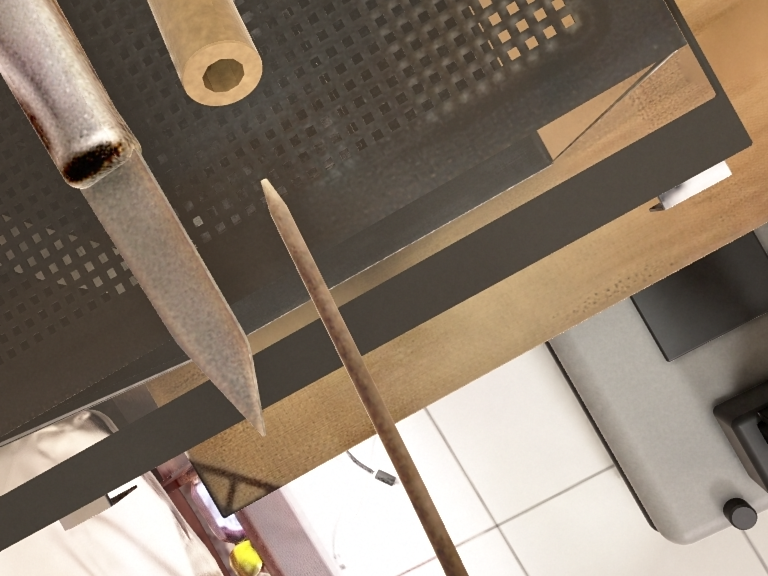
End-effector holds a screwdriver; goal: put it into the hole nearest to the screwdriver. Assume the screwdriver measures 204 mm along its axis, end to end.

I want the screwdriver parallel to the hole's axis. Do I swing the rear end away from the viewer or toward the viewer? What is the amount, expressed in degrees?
9° toward

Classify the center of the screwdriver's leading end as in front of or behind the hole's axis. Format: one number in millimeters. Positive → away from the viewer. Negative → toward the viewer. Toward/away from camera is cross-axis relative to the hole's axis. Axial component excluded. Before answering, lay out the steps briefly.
Leading end at (264, 180), hole at (223, 75)
Gap along the axis ≈ 25.6 mm
Pushed straight in, it lands at (228, 99)
Its miss has a component of 23.8 px away from the viewer
Scale that way ≈ 3.08 px/mm
Offset = 23.8 / 3.08 = 7.7 mm
So: 7.7

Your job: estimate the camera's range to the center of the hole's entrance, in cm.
16.0 cm

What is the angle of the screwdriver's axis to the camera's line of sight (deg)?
64

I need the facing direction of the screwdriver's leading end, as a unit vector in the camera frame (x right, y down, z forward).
[-0.45, -0.87, 0.21]

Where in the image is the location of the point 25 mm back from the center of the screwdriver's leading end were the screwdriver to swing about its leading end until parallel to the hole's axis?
(304, 270)
